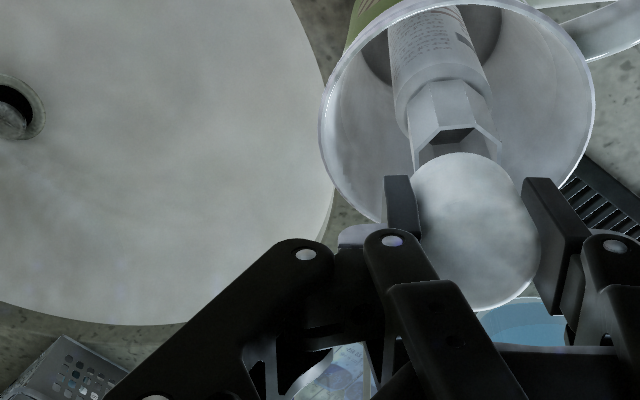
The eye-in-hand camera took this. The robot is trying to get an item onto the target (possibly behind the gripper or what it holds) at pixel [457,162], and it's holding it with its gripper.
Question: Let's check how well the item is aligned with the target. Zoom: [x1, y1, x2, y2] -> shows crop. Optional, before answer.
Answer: [350, 70, 630, 350]
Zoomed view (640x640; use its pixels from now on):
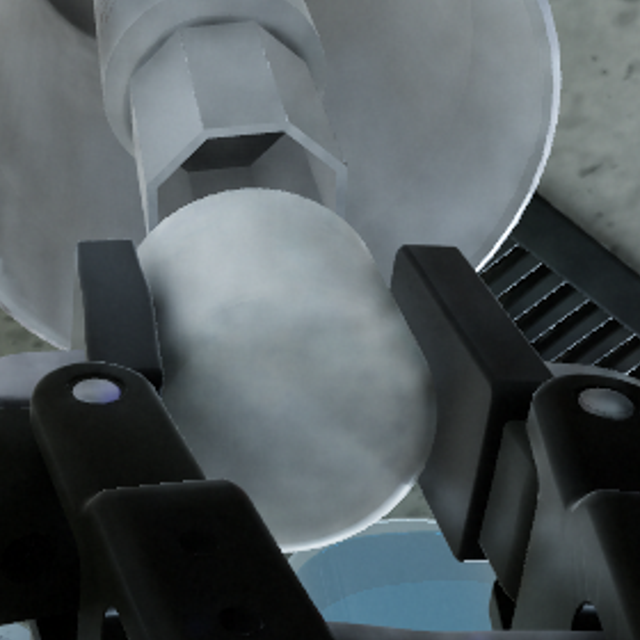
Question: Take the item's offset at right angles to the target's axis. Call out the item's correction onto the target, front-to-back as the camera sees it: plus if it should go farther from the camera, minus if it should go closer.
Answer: -5.3 mm
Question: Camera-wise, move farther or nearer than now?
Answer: Nearer
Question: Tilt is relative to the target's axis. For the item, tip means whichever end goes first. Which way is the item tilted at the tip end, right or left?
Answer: Left
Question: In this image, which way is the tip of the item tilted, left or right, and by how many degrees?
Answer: Left, 3 degrees
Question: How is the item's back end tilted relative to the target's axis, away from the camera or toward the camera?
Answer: toward
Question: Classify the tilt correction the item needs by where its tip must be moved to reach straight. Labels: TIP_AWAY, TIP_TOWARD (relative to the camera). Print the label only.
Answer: TIP_TOWARD
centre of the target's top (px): [246, 210]
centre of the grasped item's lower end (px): [244, 305]
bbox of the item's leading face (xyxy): [115, 185, 375, 418]
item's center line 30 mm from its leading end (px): [282, 414]
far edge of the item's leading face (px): [273, 414]
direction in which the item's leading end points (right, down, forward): [0.07, -0.40, 0.91]
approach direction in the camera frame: [0.05, -0.58, 0.81]
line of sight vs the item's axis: 25 deg
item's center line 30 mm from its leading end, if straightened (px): [280, 459]
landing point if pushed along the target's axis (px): [230, 246]
